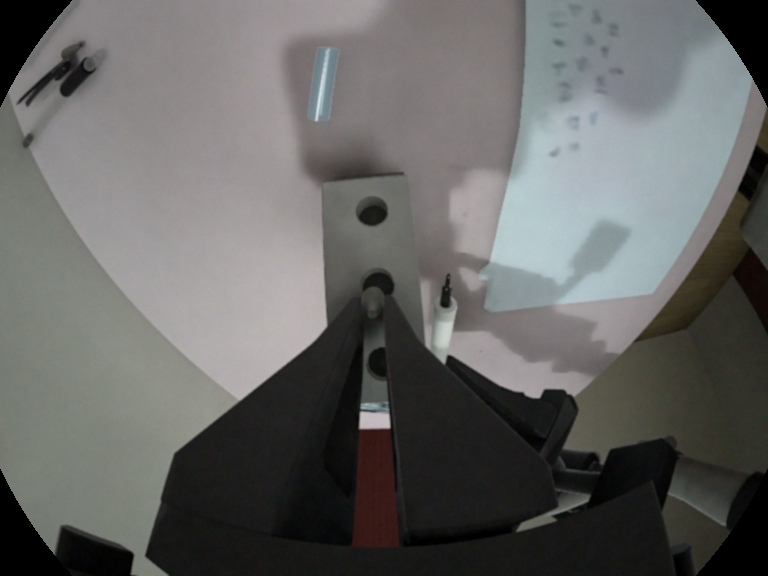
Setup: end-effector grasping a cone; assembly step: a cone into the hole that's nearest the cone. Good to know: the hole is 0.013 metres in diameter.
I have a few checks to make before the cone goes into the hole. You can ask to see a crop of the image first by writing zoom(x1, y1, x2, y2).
zoom(300, 250, 410, 360)
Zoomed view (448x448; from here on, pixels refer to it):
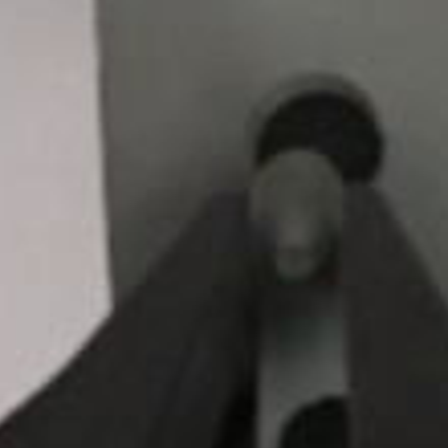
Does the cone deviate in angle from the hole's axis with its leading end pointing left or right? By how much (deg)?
Left, 1.9 degrees
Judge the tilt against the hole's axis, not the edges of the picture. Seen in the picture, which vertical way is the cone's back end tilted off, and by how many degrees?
Down, 24.7°
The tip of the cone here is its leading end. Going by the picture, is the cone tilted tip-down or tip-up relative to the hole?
tip-up
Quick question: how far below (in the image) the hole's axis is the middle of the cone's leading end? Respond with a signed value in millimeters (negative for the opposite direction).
5
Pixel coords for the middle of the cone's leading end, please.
(298, 191)
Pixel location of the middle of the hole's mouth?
(314, 141)
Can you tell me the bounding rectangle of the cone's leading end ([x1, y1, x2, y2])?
[254, 149, 343, 232]
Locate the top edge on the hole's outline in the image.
(315, 71)
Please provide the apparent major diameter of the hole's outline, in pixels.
142 px
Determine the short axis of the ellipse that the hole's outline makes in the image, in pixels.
138 px
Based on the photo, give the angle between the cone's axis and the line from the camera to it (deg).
19.1 degrees
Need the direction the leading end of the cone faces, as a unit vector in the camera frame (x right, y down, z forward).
[-0.01, -0.30, 0.95]
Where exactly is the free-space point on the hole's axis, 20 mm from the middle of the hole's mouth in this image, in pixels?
(300, 103)
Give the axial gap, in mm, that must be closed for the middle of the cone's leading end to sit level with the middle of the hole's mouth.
Unclear when looking along the axis: probably 0 to 7 mm. A look from the side would help.
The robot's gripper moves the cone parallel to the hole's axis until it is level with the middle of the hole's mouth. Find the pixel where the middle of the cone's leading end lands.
(299, 193)
